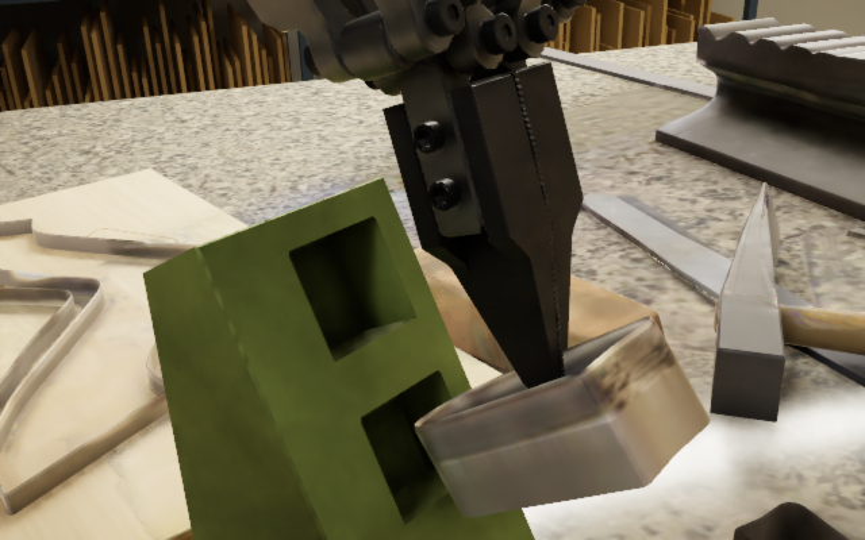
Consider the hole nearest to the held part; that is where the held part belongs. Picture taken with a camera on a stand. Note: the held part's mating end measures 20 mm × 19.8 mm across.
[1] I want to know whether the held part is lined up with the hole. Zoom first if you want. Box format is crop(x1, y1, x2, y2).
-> crop(365, 40, 865, 540)
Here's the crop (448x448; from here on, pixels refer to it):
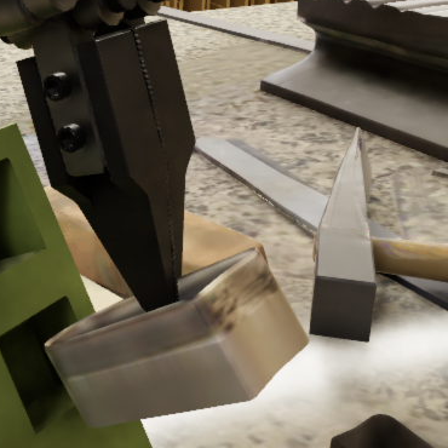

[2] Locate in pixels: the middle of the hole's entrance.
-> [51, 362]

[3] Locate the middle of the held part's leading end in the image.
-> [74, 373]

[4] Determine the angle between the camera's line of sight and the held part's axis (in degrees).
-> 38°

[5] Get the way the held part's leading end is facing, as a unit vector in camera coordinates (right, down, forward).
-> [-0.58, 0.34, 0.74]

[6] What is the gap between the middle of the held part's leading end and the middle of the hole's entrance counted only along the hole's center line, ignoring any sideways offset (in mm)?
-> 2.8 mm

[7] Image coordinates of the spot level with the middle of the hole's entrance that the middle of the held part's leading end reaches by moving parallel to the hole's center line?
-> [66, 373]

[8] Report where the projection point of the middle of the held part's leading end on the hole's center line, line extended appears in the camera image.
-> [59, 361]

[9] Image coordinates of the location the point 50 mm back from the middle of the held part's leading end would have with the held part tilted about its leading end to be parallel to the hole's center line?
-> [252, 361]

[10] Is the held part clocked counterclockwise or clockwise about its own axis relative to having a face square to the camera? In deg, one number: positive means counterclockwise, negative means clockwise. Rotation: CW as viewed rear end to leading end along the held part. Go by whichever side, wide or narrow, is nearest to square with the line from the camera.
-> 15

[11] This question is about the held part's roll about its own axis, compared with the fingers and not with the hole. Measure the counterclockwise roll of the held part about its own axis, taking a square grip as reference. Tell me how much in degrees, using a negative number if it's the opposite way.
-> -1

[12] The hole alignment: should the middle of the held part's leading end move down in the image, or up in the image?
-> up

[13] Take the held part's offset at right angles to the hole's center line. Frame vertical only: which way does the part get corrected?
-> Toward the top

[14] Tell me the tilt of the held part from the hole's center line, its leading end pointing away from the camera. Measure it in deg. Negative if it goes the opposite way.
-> 3

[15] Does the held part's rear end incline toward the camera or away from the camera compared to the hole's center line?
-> toward

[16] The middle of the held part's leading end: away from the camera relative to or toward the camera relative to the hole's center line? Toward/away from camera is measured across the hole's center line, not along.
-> away

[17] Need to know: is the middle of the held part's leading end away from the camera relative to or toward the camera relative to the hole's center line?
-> away
